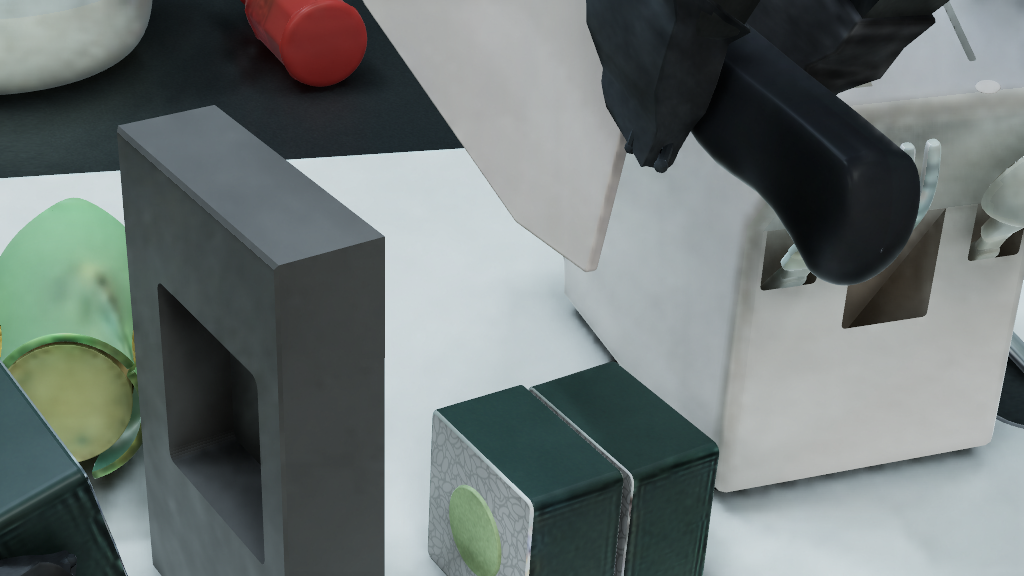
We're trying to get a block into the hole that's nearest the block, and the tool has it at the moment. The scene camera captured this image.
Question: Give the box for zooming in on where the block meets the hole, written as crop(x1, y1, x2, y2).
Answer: crop(0, 46, 530, 576)
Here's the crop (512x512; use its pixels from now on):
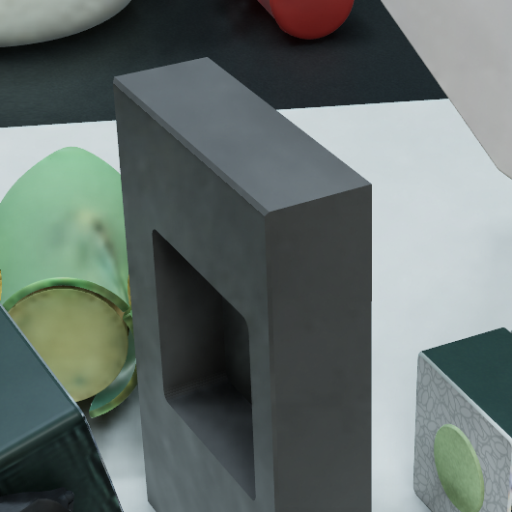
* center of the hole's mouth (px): (202, 362)
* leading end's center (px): (67, 412)
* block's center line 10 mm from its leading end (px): (15, 442)
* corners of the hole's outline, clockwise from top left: (151, 225), (248, 321), (256, 504), (164, 398)
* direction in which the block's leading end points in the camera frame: [0.79, -0.48, 0.38]
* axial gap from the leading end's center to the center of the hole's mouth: 24.5 mm
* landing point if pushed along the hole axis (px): (196, 370)
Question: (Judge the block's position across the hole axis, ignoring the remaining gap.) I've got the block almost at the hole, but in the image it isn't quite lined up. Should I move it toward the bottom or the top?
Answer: top
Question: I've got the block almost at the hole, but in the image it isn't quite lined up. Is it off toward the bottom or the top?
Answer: bottom
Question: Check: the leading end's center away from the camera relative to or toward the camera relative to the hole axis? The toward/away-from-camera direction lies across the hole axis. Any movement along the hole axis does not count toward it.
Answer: away
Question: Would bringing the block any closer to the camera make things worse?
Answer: No
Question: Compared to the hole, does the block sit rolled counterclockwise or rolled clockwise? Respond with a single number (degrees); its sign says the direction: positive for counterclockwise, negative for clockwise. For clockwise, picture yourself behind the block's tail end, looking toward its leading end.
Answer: -9
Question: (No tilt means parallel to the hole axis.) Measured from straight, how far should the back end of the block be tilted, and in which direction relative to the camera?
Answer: 8°, toward the camera
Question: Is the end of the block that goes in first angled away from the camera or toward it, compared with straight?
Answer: toward
